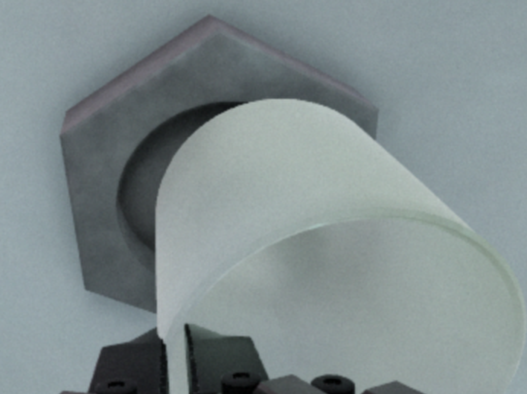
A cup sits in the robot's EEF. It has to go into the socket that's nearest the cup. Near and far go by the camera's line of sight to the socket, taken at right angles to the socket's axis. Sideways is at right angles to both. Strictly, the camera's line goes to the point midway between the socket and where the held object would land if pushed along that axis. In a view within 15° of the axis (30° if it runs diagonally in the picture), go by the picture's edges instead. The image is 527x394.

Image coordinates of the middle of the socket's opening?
(224, 204)

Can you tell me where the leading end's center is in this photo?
(269, 204)

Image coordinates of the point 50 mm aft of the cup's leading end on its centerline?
(310, 296)

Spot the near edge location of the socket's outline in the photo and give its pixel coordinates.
(186, 109)

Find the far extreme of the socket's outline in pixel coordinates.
(257, 284)

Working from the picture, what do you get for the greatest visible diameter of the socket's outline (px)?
216 px

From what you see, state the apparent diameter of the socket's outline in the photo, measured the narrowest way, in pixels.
187 px

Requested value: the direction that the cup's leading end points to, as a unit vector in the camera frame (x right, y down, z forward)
[-0.10, -0.44, 0.89]

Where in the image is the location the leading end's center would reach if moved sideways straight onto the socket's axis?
(233, 230)

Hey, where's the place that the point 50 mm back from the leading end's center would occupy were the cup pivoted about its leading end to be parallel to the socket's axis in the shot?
(312, 297)

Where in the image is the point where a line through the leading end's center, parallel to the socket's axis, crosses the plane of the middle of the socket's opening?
(258, 180)

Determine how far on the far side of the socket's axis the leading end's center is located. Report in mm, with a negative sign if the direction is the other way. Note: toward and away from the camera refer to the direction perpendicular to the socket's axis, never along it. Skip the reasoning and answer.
-5

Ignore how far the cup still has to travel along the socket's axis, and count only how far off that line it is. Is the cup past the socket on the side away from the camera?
No
